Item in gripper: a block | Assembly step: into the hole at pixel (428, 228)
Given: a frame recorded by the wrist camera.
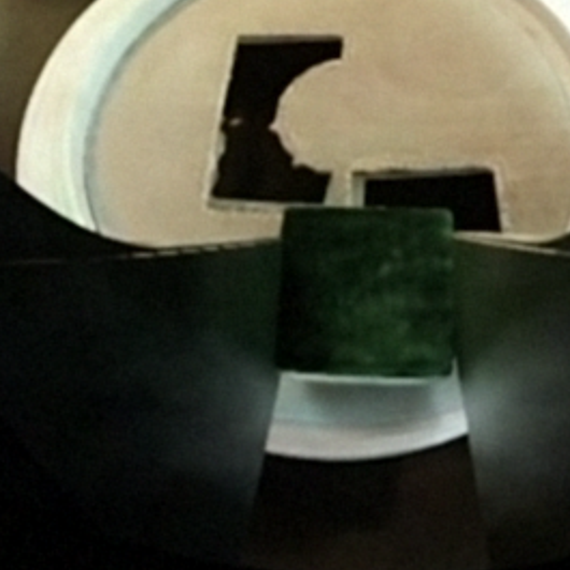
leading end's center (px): [370, 314]
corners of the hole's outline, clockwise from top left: [351, 170], [494, 166], [512, 289], [350, 297]
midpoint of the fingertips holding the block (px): [364, 256]
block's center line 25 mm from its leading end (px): [364, 293]
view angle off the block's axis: 8.7°
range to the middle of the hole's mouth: 15.3 cm
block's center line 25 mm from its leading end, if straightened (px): [368, 267]
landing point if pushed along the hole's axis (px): [370, 328]
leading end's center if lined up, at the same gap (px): [430, 210]
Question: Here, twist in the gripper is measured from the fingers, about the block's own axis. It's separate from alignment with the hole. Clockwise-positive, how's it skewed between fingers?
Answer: +2.5°
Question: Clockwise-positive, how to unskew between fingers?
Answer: -2.5°
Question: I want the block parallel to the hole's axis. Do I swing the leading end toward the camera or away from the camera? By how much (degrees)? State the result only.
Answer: toward, 11.1°
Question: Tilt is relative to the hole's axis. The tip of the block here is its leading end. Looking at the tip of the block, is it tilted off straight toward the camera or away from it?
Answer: Away
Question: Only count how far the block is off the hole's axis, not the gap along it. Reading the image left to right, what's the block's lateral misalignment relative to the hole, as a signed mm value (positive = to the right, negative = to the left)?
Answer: -11.3 mm
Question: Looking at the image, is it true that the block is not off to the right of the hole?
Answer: Yes
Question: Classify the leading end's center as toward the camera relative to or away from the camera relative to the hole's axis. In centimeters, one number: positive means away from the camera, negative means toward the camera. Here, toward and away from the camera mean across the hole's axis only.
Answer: -2.62
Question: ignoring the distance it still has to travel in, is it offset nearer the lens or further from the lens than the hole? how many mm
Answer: nearer the lens, 26.2 mm
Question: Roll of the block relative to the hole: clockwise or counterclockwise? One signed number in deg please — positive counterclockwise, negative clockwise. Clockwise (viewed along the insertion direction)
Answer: -3.1
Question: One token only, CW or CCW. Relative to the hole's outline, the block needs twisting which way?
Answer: CCW
